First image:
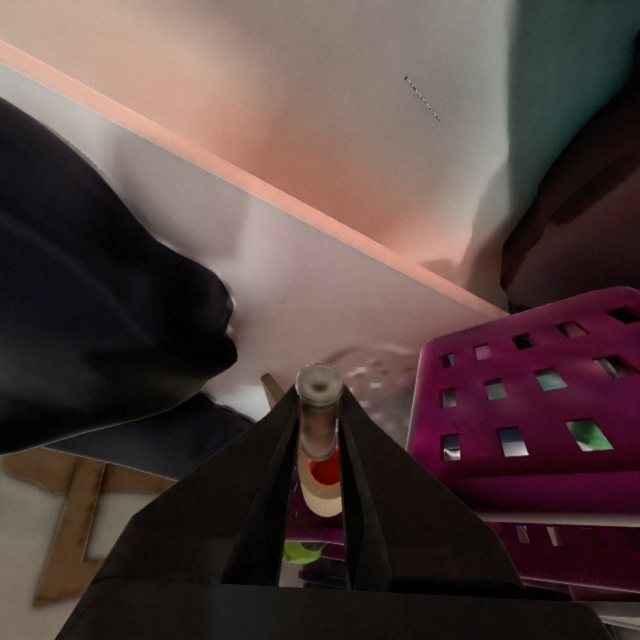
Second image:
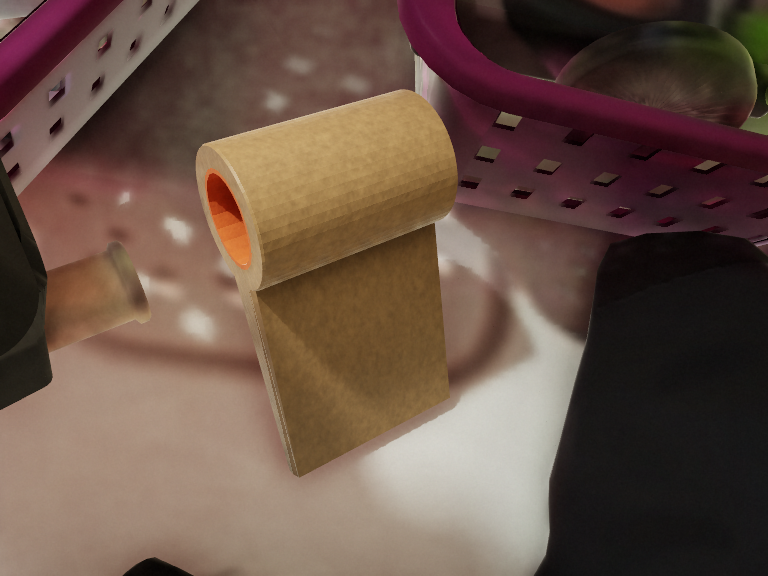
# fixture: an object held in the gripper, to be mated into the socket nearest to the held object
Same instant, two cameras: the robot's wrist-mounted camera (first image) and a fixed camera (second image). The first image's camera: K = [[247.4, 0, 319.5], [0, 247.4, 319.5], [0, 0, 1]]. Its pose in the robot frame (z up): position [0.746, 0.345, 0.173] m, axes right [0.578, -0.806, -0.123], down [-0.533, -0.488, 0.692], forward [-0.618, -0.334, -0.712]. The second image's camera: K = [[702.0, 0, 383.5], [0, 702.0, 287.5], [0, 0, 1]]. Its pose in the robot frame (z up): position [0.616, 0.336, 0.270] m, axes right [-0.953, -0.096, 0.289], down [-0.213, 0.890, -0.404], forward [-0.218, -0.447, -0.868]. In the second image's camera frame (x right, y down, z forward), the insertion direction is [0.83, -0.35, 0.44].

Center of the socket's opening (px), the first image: x=328, y=462
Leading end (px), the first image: x=318, y=442
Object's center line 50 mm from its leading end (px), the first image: x=319, y=385
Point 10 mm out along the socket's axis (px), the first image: x=328, y=456
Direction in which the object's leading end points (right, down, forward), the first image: [-0.01, 0.76, 0.65]
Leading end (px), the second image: x=135, y=279
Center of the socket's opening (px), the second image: x=227, y=219
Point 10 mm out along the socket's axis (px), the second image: x=185, y=233
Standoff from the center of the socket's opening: 23.4 mm
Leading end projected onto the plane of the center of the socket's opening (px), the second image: x=236, y=244
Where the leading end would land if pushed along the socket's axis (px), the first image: x=318, y=457
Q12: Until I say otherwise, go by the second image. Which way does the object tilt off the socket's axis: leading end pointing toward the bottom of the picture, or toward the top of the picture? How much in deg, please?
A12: Up, 1°
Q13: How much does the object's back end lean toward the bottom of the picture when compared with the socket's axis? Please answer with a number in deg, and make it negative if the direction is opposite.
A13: 1
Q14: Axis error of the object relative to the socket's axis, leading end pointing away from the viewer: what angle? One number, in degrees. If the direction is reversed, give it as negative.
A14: -3
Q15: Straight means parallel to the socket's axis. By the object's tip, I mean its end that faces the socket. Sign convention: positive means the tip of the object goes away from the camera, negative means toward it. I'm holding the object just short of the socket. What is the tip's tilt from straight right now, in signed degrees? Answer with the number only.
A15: -3
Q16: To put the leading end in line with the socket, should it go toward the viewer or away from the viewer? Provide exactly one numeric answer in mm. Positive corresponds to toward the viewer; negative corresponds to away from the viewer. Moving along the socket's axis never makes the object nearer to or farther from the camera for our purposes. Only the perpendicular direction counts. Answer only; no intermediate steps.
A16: -0.4
